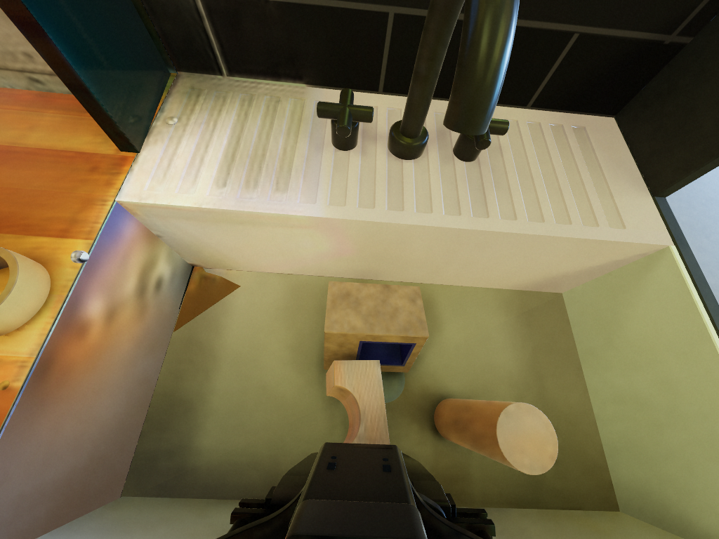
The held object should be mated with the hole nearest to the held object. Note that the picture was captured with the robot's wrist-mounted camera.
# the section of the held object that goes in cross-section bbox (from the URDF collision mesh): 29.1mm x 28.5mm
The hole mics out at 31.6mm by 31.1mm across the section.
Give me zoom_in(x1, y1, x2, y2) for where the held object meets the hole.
zoom_in(280, 310, 470, 500)
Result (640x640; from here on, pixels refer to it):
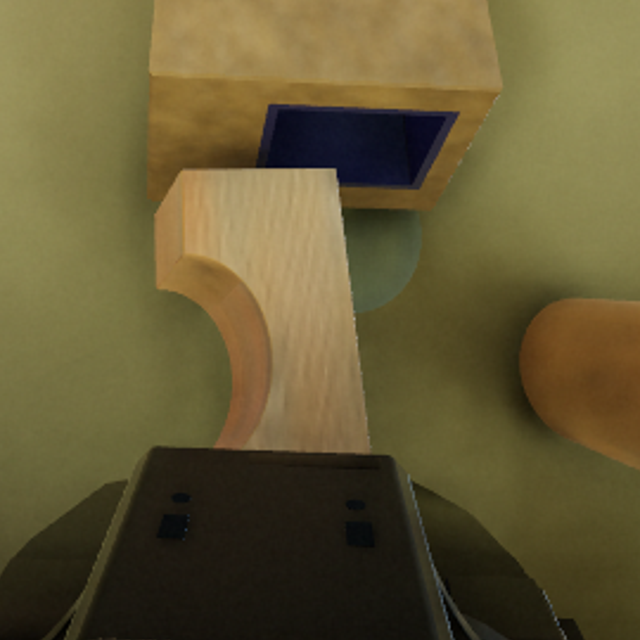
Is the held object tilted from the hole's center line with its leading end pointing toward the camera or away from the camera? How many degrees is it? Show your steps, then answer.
If it were straight, the held object would be seen about 67° from end-on
It's seen about 75° from end-on
Its back end leans 75 - 67 = 8° away from the camera, so its leading end points toward the camera
Answer: 8 degrees toward
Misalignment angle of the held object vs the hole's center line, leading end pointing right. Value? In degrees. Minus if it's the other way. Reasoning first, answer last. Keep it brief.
Leading end at (241, 191)
30 mm back along its center line: (254, 367)
If it were straight, that would be at (239, 363)
The difference has a component of 13.9 px right
At about 5.8 px/mm, that's 13.9 / 5.8 = 2.4 mm
Its back end leans asin(2.4 / 30) = 5° that way, so its leading end points left
Answer: -5
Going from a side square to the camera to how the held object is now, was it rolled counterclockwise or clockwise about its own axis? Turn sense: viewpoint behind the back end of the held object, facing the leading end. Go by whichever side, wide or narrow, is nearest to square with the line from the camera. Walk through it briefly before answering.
Across its leading end, its midline runs from (166, 192) to (313, 190)
Square to the camera, that would run from (165, 198) to (316, 184)
So it's rolled about 15° clockwise
Answer: clockwise
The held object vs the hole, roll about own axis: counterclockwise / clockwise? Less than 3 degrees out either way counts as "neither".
clockwise
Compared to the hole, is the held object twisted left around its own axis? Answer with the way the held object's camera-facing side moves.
no
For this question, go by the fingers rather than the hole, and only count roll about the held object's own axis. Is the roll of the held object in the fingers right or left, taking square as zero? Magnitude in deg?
16 degrees right
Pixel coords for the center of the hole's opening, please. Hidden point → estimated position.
(349, 150)
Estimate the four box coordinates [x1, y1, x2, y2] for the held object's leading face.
[154, 167, 336, 213]
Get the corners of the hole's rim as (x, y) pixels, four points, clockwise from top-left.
(278, 109), (447, 116), (412, 185), (262, 179)
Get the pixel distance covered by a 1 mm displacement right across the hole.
5.1
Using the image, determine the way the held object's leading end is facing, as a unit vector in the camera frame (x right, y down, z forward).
[-0.09, -0.82, 0.56]
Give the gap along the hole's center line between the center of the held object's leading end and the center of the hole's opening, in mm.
8.1
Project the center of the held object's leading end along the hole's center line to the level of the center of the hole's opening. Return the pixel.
(242, 151)
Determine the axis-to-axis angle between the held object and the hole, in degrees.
9
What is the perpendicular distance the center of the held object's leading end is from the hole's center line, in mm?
21.2
